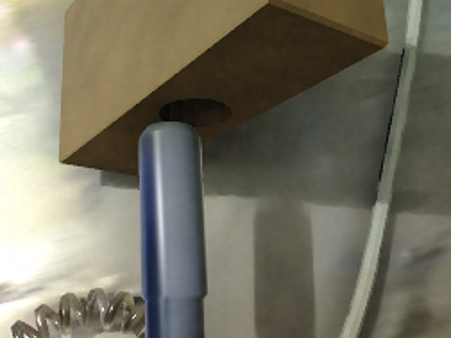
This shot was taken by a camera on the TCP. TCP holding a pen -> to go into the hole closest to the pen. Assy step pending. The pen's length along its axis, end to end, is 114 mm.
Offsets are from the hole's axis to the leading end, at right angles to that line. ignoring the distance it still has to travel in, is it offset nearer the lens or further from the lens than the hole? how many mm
further from the lens, 1.6 mm

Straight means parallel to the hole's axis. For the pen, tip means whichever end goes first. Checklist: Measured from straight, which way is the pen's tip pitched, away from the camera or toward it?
The tip is pitched 4° toward the camera.

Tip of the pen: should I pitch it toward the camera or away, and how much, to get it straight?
Away, 4°

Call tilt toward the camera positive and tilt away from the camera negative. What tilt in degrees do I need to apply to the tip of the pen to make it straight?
-4°

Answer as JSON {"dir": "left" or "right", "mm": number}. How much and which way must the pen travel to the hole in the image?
{"dir": "right", "mm": 5.4}

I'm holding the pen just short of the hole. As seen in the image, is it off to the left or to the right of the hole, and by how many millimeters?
To the left, 5.4 mm

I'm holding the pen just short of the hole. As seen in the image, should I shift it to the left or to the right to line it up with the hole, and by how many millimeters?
To the right, 5.4 mm
